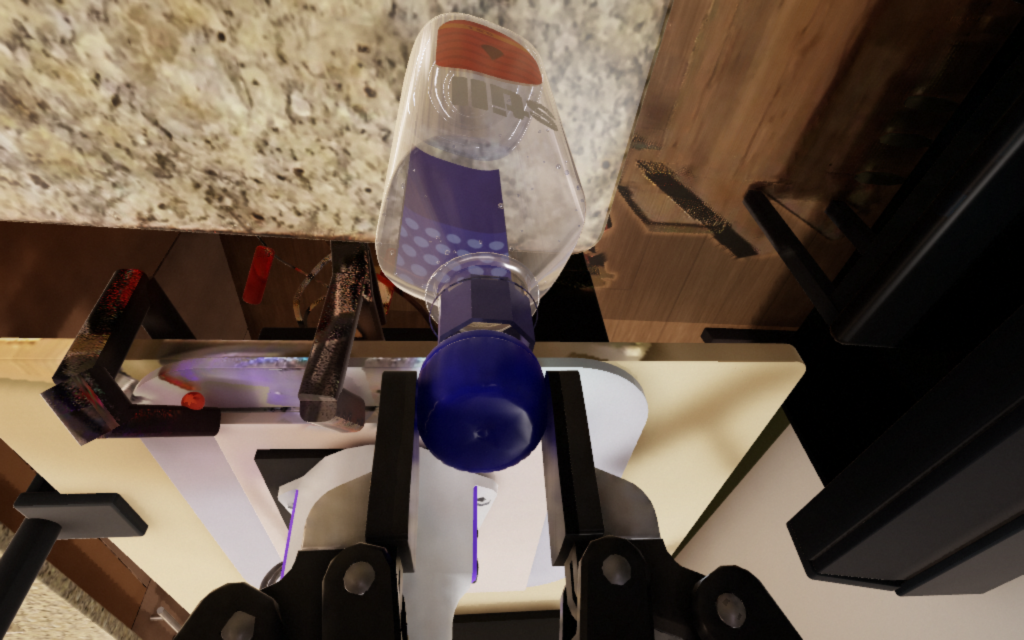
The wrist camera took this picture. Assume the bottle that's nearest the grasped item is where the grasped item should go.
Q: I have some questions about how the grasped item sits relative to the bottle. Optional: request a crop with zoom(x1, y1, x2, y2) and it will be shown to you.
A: zoom(330, 250, 580, 500)
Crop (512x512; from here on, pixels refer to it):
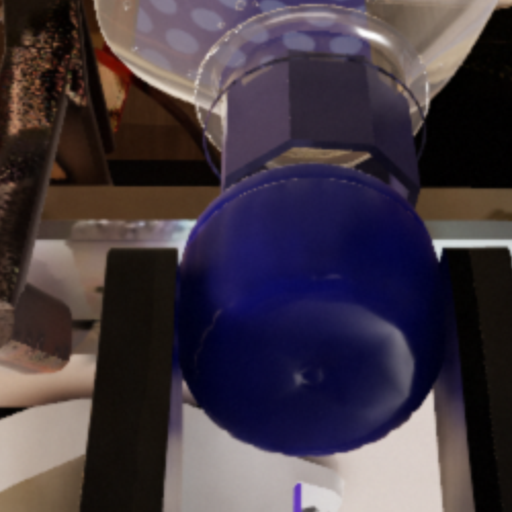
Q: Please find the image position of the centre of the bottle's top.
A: [318, 209]
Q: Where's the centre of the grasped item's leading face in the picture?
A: [308, 263]
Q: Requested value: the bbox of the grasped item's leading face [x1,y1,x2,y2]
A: [183, 158, 431, 357]
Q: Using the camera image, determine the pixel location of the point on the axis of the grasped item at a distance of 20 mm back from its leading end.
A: [315, 373]
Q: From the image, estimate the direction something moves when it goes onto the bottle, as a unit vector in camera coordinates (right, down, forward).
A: [-0.07, -0.70, 0.71]
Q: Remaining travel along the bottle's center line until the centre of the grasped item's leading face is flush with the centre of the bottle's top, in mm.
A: 7.0 mm
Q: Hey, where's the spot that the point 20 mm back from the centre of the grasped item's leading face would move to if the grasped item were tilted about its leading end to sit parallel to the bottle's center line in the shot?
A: [314, 402]
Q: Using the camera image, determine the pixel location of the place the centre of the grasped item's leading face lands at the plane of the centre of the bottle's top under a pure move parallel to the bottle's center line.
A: [306, 221]
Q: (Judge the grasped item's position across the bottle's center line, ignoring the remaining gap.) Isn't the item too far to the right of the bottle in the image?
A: No
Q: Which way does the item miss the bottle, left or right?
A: left
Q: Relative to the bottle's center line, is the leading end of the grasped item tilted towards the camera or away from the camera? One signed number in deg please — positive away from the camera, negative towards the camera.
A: 14.3
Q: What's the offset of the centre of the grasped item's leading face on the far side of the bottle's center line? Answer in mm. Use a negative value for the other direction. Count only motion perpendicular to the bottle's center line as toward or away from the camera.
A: 2.0
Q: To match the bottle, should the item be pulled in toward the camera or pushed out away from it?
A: Pulled in
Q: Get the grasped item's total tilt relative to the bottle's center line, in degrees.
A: 14.4 deg
